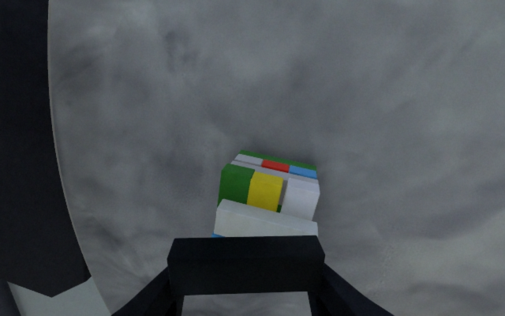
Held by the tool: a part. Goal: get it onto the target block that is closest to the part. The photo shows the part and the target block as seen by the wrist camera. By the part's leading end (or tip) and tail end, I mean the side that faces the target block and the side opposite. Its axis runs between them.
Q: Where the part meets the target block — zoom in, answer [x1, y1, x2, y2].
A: [150, 86, 380, 316]
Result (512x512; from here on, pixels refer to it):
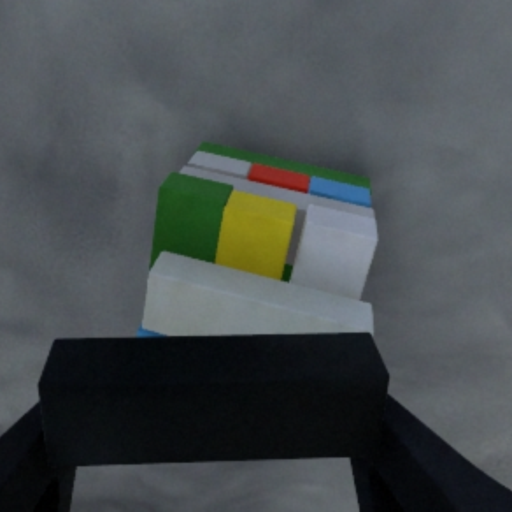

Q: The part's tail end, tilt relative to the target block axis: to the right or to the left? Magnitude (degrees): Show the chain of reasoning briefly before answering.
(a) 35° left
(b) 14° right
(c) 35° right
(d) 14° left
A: Leading end at [214, 373]
10 mm back along its center line: [216, 422]
If it were straight, that would be at [200, 421]
The difference has a component of 16.0 px to the right
At about 6.74 px/mm, that's 16.0 / 6.74 = 2.4 mm
Its tail end leans asin(2.4 / 10) = 14° that way, so its leading end points to the left
Answer: b

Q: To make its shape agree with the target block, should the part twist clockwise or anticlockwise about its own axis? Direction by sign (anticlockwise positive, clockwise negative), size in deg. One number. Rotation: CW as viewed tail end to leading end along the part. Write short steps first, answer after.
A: Across its leading end, its midline runs from [58, 377] to [365, 370]
Matched to the target block, that would run from [57, 359] to [361, 387]
So it's rolled about 8° anticlockwise
Answer: -8

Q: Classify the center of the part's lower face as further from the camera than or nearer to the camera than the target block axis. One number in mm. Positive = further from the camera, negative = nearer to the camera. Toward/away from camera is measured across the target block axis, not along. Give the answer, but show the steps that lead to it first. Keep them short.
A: Leading end at [214, 373], target block at [253, 243]
Gap along the axis ≈ 40.1 mm
Pushed straight on, it lands at [251, 252]
Its miss has a component of 8.7 px further from the camera
Scale that way ≈ 3.73 px/mm
Offset = 8.7 / 3.73 = 2.3 mm
Answer: +2.3

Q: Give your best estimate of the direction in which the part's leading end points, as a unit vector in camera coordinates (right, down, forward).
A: [-0.05, -0.36, 0.93]

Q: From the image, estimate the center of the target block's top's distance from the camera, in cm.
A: 12.8 cm

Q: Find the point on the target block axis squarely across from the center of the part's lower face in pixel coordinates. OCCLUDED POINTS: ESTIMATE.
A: [216, 363]
